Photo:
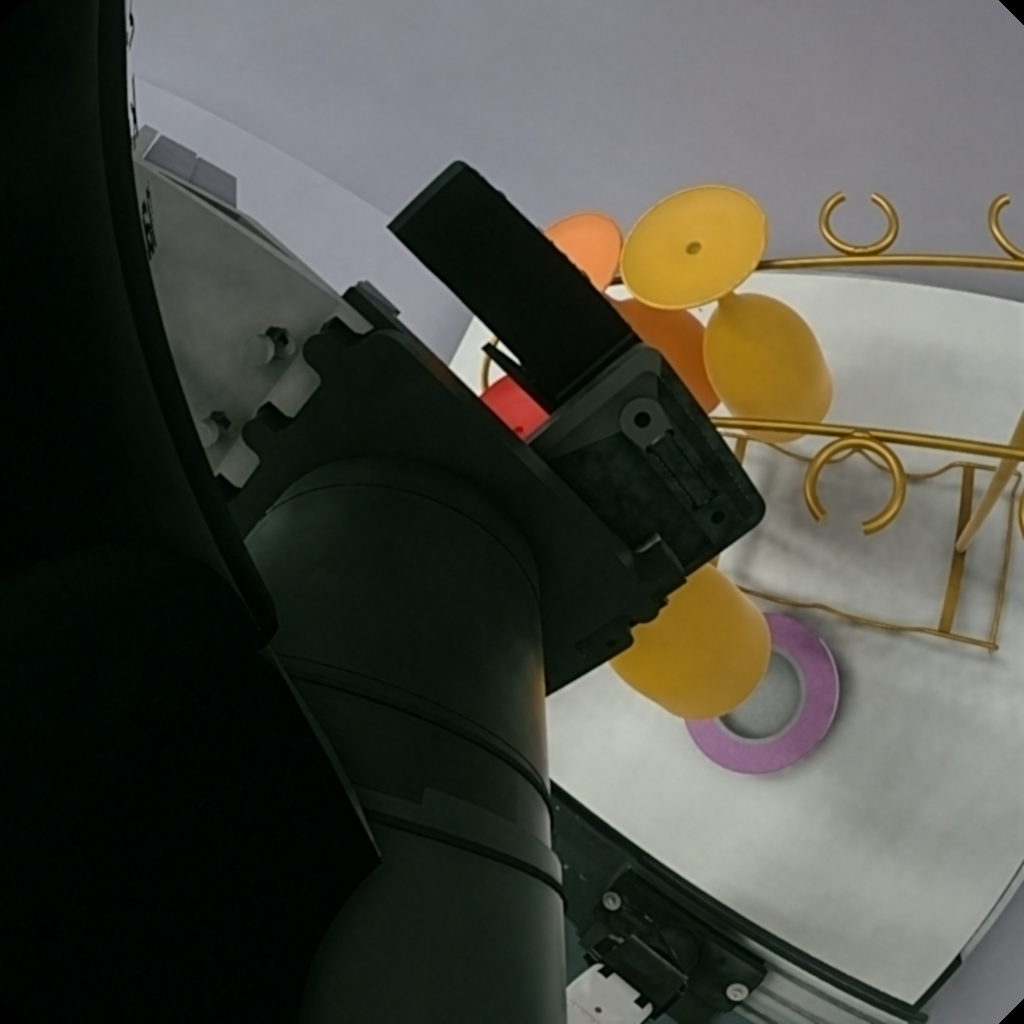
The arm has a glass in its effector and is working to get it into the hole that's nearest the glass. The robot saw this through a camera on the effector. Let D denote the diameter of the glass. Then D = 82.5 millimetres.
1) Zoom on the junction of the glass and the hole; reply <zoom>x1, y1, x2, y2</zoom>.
<zoom>620, 490, 880, 750</zoom>
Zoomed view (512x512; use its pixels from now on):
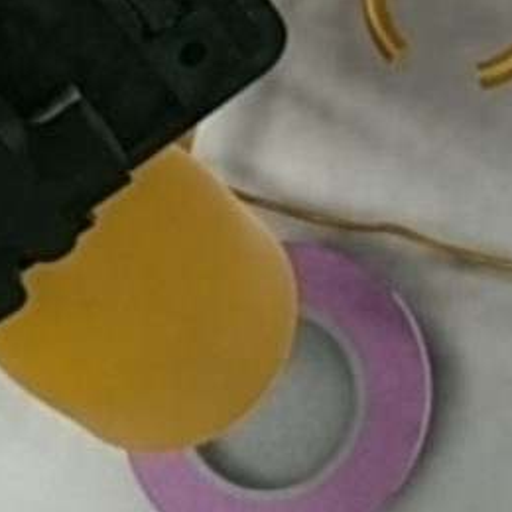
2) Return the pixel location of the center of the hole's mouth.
(267, 401)
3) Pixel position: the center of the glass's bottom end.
(169, 322)
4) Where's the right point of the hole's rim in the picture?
(355, 387)
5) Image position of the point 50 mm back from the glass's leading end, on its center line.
(96, 262)
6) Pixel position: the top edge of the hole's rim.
(260, 312)
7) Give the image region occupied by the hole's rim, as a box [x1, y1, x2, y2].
[184, 311, 354, 490]
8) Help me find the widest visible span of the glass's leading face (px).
271 px
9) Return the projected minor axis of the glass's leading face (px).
223 px
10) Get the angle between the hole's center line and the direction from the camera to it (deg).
13°
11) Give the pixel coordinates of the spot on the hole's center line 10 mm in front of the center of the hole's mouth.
(262, 401)
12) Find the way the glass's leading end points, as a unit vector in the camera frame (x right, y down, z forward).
[0.68, 0.53, 0.51]
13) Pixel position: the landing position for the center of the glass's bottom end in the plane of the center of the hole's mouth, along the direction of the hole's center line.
(284, 341)
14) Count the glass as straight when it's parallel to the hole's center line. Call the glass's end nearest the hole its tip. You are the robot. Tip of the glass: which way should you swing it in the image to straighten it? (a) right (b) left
b
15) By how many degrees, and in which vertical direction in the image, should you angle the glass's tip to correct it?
16° up
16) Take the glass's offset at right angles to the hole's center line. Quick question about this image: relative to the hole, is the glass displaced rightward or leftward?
It's displaced rightward.
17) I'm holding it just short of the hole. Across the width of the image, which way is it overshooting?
To the right.
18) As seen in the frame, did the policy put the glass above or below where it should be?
Above
